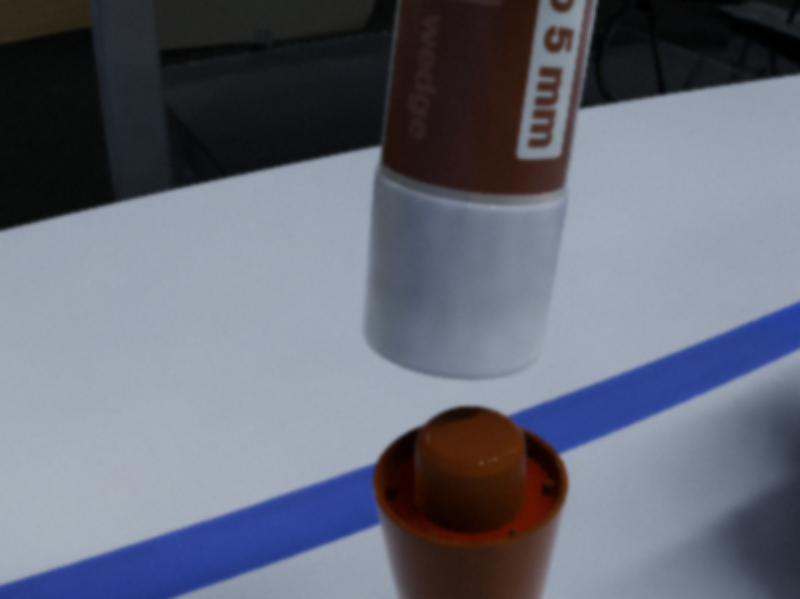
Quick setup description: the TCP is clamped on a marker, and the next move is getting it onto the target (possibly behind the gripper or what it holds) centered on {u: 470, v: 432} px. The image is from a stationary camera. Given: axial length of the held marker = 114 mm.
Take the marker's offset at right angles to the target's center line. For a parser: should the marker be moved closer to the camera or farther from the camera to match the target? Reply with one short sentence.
It should be moved closer to the camera.

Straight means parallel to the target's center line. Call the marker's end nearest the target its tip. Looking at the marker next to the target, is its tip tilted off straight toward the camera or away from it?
Its tip is tilted off toward the camera.

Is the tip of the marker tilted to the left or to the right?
The tip is tilted to the left.

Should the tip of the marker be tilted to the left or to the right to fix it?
The tip should be tilted to the right.

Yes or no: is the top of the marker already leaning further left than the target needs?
no

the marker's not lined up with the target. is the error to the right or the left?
to the left

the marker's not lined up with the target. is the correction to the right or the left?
to the right

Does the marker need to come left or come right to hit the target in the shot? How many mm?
Right, 1.8 mm
